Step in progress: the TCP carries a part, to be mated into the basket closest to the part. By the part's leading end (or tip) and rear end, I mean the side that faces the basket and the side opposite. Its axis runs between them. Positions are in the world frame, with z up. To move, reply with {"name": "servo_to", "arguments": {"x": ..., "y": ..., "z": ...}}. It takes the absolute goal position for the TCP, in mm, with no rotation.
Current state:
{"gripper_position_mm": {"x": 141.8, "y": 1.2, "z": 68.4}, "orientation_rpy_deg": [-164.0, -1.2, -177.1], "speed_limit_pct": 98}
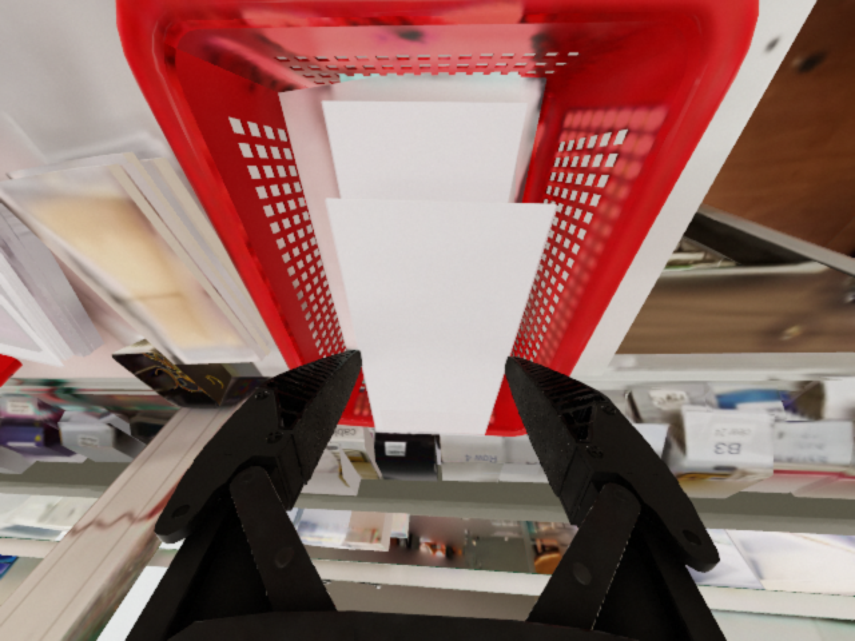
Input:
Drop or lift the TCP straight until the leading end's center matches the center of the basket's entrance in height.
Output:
{"name": "servo_to", "arguments": {"x": 141.8, "y": 1.2, "z": 64.0}}
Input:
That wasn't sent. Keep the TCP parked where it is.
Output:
{"name": "servo_to", "arguments": {"x": 141.8, "y": 1.2, "z": 68.4}}
